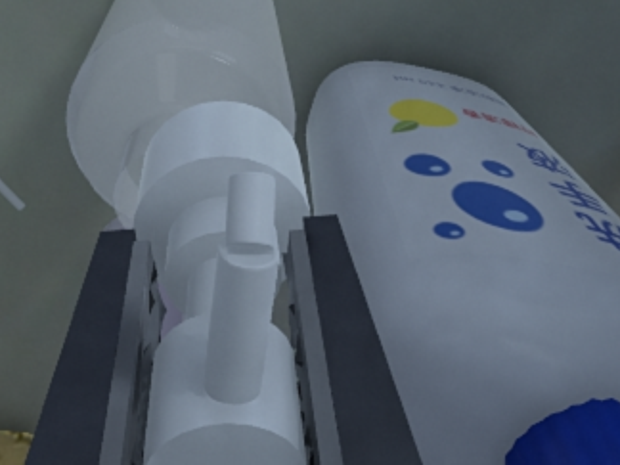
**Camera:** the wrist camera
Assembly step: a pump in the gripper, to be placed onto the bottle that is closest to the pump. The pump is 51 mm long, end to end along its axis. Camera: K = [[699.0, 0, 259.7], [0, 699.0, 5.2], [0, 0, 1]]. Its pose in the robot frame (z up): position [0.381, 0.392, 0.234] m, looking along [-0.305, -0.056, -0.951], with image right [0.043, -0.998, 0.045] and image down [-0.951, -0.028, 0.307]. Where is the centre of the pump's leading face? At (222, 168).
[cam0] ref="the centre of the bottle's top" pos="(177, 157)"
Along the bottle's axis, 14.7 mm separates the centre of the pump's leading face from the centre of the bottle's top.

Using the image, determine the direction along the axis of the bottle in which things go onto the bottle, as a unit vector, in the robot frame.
[0.00, 0.00, -1.00]
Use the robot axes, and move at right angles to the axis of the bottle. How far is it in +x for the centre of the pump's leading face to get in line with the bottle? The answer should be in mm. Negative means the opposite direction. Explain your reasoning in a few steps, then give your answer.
Move right ≈ -7.7 mm, along [-0.05, -1.00, 0.00]
Move away from the camera ≈ 7.0 mm, along [-1.00, 0.05, 0.00]
x: -7.7 × -0.05 + 7.0 × -1.0 = -6.6 mm
Answer: -6.6
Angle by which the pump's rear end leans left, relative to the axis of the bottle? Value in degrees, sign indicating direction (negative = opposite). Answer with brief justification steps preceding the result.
Leading end at (222, 168)
30 mm back along its center line: (225, 306)
If it were straight, that would be at (220, 301)
The difference has a component of 5.4 px right
At about 8.37 px/mm, that's 5.4 / 8.37 = 0.6 mm
Its rear end leans asin(0.6 / 30) = 1° that way, so its leading end points left
Answer: -1
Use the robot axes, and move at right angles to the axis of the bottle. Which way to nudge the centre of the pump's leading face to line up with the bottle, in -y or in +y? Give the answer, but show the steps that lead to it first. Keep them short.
Move right ≈ -7.7 mm, along [-0.05, -1.00, 0.00]
Move away from the camera ≈ 7.0 mm, along [-1.00, 0.05, 0.00]
y: -7.7 × -1.0 + 7.0 × 0.05 = 8.0 mm
Answer: +y
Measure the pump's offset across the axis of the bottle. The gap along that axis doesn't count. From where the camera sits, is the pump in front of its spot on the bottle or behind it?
in front
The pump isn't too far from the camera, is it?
No, it isn't.
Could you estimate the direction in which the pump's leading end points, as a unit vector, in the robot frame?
[0.02, 0.02, -1.00]
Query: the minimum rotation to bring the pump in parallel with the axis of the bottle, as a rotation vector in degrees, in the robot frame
[-1, 1, 0]
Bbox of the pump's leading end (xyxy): [143, 98, 299, 234]
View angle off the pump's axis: 32 deg
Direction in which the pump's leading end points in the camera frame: [-0.06, -0.33, 0.94]
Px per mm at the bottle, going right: 5.5
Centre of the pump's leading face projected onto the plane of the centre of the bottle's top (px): (222, 125)
